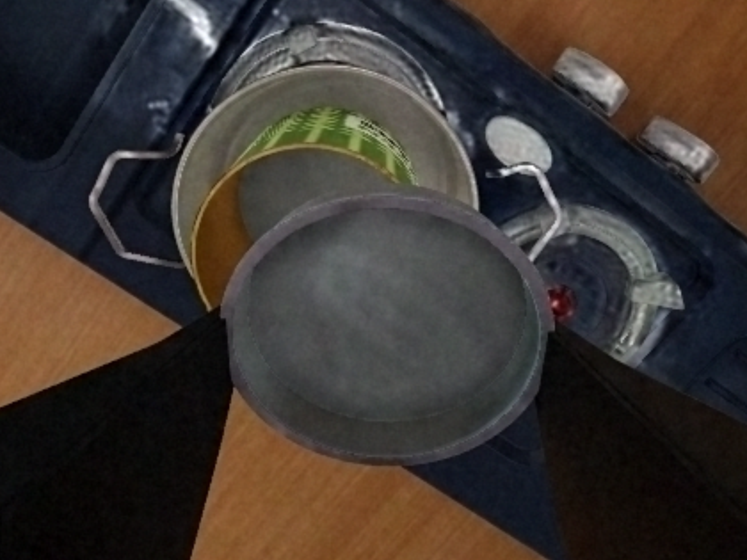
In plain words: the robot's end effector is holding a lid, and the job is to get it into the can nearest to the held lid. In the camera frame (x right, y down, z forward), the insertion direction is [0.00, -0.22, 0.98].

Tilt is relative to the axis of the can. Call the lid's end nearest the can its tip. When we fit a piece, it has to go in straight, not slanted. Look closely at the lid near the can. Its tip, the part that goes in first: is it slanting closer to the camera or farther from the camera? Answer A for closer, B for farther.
A
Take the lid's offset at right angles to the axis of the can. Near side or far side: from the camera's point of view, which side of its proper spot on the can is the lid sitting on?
Near side
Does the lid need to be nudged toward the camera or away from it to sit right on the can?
Away from it
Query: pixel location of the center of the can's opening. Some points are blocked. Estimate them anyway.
(311, 260)
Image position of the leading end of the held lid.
(386, 308)
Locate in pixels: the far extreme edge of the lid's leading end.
(367, 414)
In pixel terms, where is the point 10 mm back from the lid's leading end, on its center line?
(385, 342)
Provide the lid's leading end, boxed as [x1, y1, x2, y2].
[245, 180, 528, 416]
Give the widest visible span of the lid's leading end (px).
284 px
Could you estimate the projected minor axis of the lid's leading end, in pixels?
233 px
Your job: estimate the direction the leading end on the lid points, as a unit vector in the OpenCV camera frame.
[0.02, -0.36, 0.93]
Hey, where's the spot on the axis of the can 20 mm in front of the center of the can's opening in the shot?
(300, 298)
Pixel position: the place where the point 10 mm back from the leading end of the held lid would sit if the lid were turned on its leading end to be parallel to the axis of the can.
(386, 335)
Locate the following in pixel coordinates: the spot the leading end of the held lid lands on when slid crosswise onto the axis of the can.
(293, 322)
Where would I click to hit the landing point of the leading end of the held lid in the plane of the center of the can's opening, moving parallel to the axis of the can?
(385, 248)
